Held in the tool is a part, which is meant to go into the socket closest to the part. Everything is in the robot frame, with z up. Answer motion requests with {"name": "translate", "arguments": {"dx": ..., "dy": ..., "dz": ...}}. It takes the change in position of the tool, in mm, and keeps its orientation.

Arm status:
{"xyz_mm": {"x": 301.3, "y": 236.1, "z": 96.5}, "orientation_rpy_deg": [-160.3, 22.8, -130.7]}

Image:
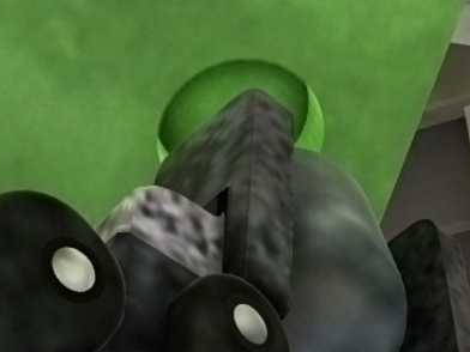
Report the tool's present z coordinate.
96.5
